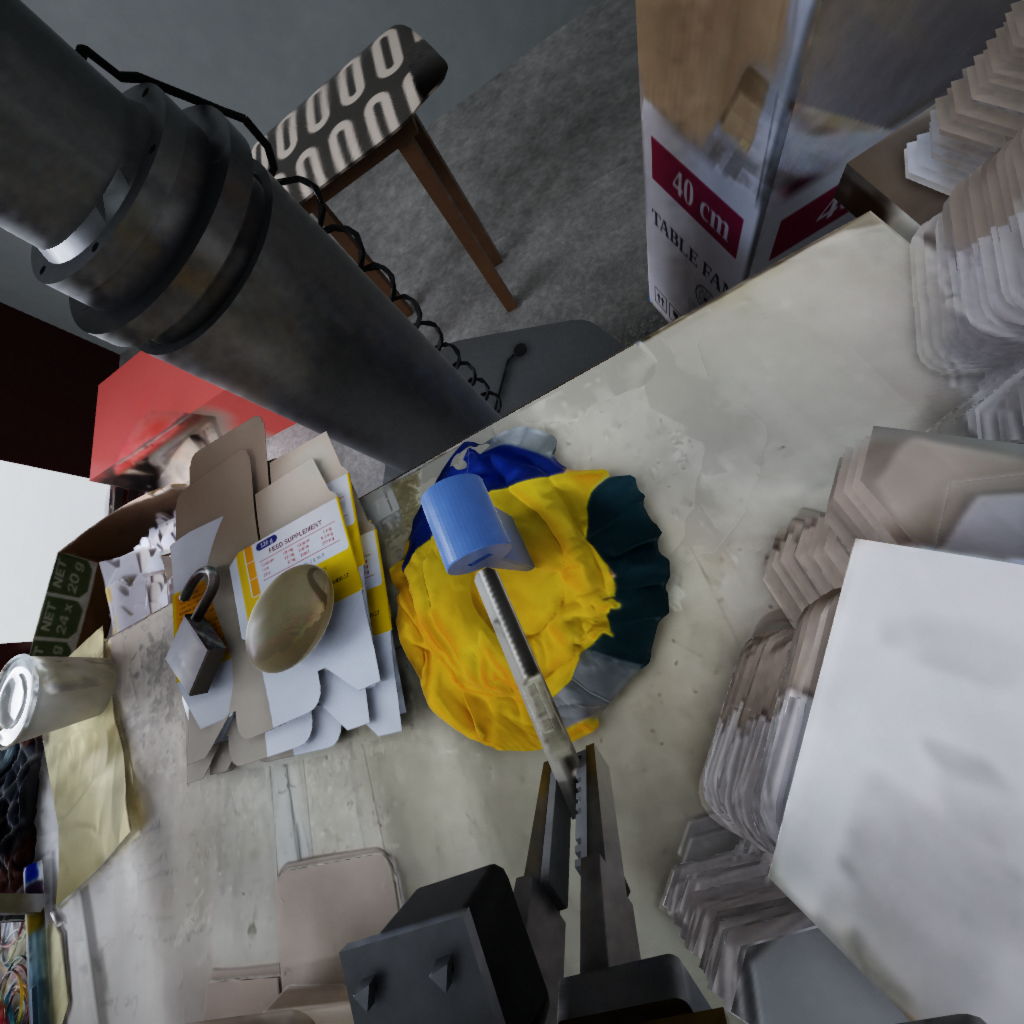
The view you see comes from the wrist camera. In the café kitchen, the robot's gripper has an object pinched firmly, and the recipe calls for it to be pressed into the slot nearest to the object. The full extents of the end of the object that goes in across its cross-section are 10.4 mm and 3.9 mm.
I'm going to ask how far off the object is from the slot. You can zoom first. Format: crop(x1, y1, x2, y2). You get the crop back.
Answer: crop(400, 500, 530, 630)
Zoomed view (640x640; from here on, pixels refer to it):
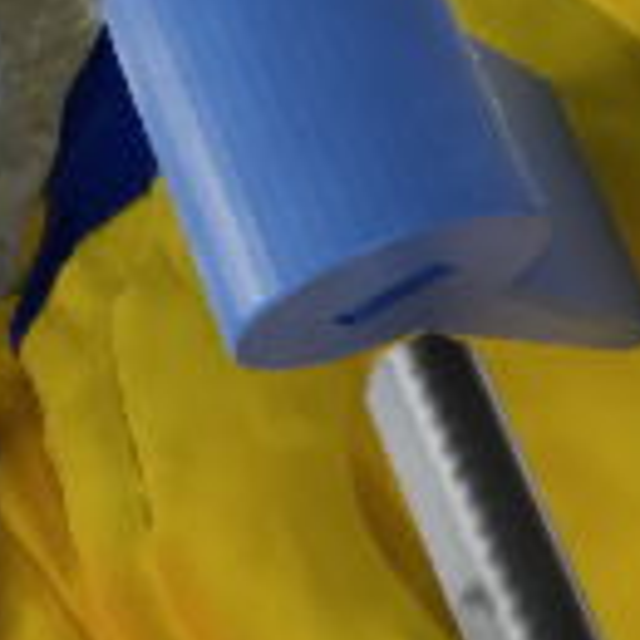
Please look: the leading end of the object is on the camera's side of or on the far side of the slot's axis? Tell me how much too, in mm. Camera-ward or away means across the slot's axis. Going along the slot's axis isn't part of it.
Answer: 8 mm to the far side
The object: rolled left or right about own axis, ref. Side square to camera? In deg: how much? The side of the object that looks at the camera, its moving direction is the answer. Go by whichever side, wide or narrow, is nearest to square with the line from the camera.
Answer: 23.1 deg left
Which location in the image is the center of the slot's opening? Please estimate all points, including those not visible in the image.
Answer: [394, 295]
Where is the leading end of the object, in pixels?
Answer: [410, 346]
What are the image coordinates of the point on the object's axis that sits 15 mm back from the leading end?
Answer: [475, 499]
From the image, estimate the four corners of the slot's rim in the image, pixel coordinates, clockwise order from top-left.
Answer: [329, 322], [435, 262], [458, 268], [354, 326]
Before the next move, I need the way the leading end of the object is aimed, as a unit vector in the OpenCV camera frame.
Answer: [-0.41, -0.85, 0.33]
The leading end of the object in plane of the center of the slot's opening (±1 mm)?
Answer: no
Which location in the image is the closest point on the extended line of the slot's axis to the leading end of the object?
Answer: [406, 324]
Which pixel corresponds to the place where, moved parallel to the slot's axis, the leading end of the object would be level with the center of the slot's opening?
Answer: [398, 318]
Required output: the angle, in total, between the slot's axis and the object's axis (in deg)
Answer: 1.1
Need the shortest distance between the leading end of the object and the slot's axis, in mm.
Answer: 8
